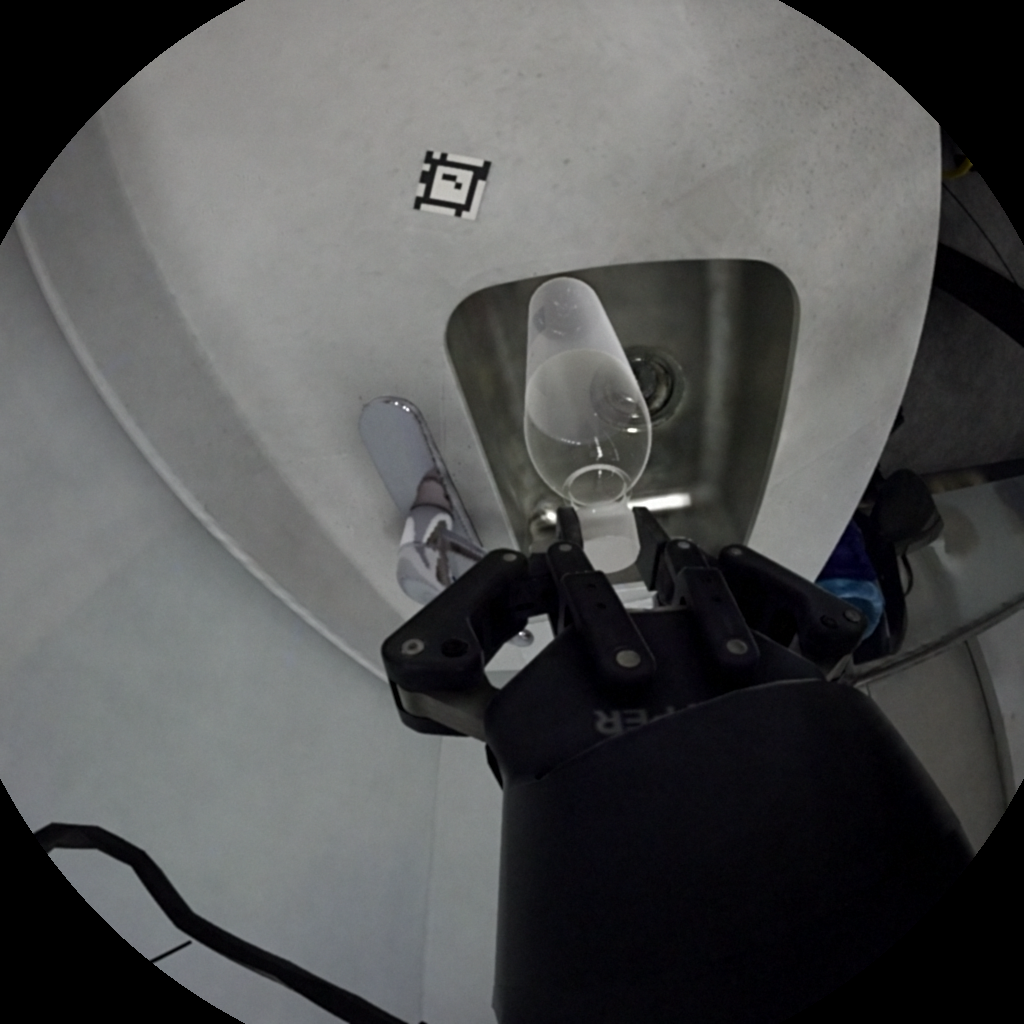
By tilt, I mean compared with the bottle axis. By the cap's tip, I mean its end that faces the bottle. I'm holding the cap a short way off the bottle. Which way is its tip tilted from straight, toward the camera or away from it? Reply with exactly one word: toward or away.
toward
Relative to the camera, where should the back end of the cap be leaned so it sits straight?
Toward the camera
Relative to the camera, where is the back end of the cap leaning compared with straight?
Away from the camera
